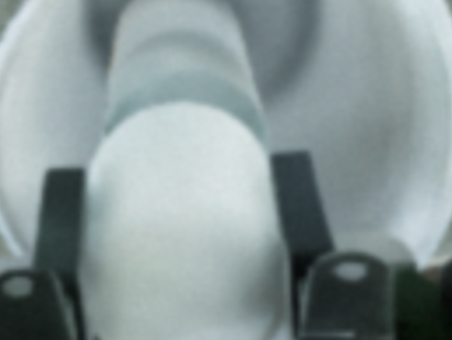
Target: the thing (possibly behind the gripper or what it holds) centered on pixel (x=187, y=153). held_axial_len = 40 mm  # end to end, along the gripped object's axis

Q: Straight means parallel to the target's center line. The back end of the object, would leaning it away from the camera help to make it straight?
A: No
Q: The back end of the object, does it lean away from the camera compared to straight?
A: Yes
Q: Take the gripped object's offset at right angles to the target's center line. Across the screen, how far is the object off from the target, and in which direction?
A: 2 mm to the left
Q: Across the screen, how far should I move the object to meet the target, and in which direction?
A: 2 mm to the right
